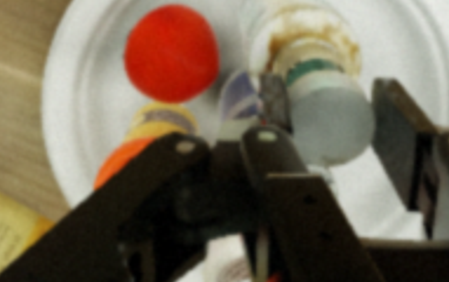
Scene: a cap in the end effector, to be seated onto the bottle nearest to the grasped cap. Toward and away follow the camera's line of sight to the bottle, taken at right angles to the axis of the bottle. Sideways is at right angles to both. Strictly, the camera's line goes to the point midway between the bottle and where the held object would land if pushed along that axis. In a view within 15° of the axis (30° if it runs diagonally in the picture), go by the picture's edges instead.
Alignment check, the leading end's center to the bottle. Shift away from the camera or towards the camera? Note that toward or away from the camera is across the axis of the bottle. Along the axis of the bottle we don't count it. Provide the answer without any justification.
Towards
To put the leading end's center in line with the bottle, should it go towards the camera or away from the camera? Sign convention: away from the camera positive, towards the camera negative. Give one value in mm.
-3.7
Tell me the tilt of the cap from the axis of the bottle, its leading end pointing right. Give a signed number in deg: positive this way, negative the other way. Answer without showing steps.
0
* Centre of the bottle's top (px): (315, 86)
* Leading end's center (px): (323, 109)
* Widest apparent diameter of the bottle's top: 65 px
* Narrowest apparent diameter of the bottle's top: 60 px
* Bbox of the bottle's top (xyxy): [282, 55, 347, 115]
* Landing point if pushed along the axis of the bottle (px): (317, 96)
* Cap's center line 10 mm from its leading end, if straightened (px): (330, 125)
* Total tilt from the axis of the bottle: 1 deg
